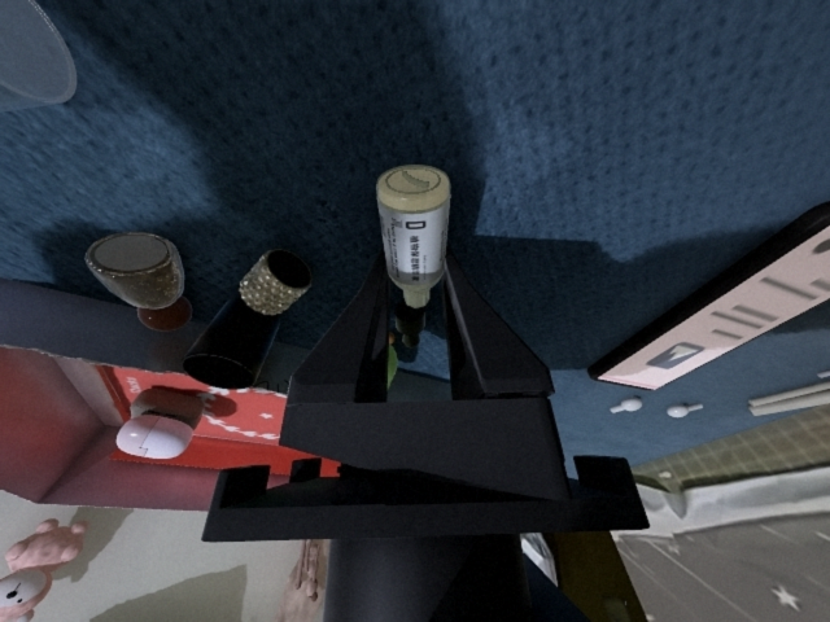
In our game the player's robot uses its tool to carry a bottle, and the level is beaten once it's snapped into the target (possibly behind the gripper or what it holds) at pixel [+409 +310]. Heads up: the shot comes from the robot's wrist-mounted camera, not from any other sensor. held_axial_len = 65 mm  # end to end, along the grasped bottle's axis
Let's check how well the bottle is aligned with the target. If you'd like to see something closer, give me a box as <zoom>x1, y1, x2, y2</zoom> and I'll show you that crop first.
<zoom>340, 190, 480, 330</zoom>
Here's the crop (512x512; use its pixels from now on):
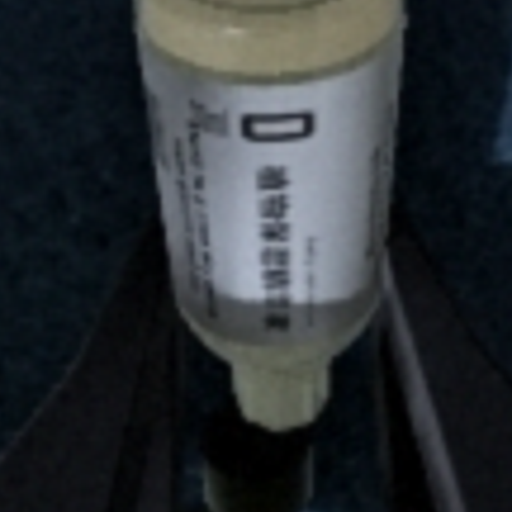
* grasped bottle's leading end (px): (281, 395)
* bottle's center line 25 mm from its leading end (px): (277, 268)
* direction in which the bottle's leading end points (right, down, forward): [0.03, 0.63, 0.78]
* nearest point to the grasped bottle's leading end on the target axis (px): (251, 386)
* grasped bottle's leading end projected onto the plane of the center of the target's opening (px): (283, 449)
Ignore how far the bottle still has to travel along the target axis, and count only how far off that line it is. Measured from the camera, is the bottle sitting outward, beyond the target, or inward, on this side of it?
Inward
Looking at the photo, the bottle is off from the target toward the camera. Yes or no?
Yes
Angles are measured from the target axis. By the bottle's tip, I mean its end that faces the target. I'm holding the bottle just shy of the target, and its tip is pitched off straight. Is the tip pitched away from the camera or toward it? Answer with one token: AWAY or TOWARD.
AWAY
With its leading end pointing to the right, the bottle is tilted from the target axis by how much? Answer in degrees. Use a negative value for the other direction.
0
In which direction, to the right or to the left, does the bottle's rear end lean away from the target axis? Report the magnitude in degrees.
0 deg
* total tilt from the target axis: 7 deg
